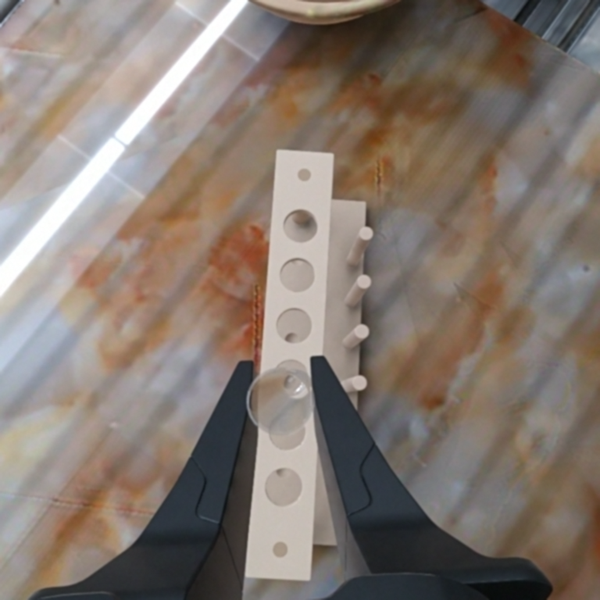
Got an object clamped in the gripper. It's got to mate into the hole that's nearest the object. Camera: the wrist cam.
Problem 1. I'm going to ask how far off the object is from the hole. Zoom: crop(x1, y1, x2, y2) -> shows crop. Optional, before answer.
crop(250, 330, 350, 430)
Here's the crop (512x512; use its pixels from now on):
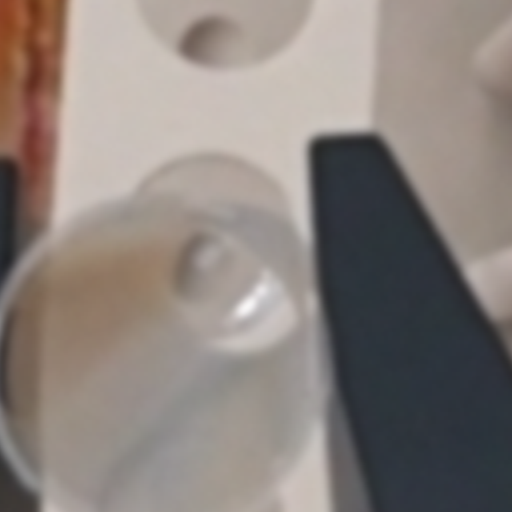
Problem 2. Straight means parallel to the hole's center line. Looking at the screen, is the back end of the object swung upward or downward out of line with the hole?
downward
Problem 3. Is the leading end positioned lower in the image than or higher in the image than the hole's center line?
Lower
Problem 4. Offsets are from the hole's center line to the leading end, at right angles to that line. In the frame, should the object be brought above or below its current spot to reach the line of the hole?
Above
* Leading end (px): [242, 281]
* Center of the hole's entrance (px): [210, 247]
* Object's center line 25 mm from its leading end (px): [236, 287]
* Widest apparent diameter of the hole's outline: 185 px
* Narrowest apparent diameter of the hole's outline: 182 px
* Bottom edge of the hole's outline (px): [210, 341]
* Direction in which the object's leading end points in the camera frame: [0.02, 0.12, 0.99]
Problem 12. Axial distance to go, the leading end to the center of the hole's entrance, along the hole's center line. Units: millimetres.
Can't tell exactly from nearly end-on: probably 0 to 29 mm. A side view would help.
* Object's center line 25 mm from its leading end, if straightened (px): [249, 275]
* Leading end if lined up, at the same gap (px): [211, 246]
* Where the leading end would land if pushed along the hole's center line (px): [241, 282]
